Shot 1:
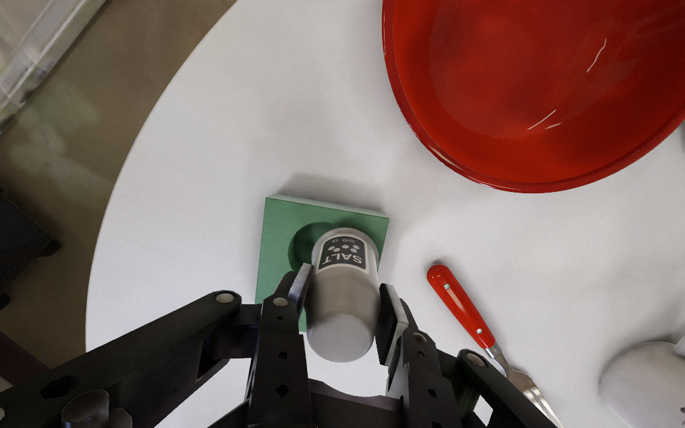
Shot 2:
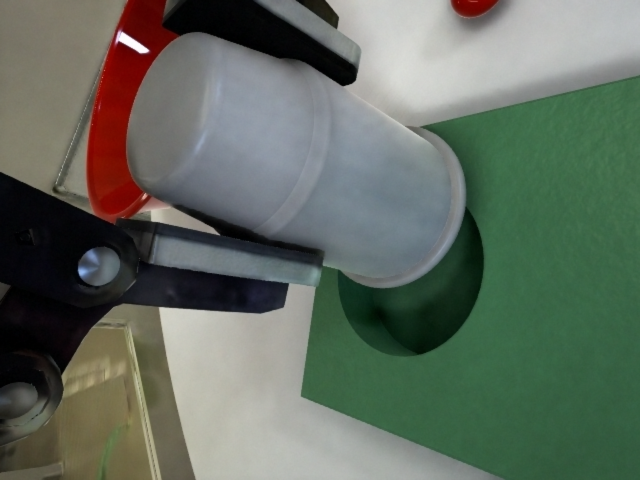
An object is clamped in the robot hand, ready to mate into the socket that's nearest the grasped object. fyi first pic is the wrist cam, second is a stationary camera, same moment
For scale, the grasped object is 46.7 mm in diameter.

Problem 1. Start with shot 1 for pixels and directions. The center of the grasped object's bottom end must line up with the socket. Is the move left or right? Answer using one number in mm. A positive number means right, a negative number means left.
-16
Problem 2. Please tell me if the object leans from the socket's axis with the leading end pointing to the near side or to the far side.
Near side
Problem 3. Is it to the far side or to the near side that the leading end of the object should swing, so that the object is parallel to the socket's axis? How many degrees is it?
6° to the far side
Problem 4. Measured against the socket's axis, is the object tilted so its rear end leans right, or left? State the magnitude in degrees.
1° left
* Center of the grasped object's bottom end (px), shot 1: (345, 257)
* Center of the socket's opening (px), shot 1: (322, 255)
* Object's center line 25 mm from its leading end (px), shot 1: (343, 277)
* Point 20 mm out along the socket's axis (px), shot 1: (319, 266)
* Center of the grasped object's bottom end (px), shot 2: (390, 207)
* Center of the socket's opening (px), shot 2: (400, 266)
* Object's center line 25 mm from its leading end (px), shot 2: (335, 184)
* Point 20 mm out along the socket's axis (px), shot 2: (353, 254)
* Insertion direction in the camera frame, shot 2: [0.72, 0.19, 0.66]
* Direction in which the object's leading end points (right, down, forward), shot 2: [0.66, 0.18, 0.73]
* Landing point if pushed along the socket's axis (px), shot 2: (399, 211)
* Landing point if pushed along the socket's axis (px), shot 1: (345, 255)
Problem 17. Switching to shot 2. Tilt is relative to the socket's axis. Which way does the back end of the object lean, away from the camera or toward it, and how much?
Toward the camera, 6 degrees.
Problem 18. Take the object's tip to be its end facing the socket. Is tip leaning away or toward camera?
away
